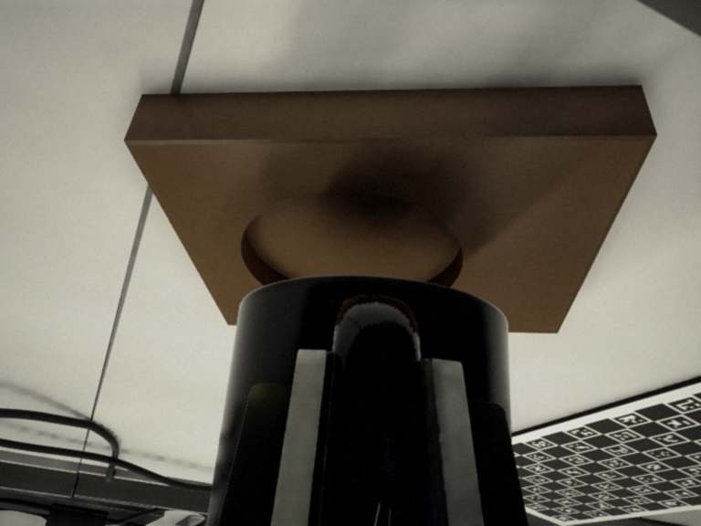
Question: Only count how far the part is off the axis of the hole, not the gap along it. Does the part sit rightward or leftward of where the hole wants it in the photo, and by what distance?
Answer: Rightward, 8.5 mm

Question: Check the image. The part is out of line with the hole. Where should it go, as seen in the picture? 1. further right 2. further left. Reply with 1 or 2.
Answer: 2

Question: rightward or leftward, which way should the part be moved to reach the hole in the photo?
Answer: leftward

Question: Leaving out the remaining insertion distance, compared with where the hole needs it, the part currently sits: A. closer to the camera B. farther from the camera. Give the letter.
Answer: A

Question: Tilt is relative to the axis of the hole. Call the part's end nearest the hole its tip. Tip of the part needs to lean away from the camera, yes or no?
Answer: Yes

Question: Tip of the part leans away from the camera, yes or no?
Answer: No

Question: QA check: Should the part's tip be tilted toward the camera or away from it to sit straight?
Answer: The tip should be tilted 12° away from the camera.
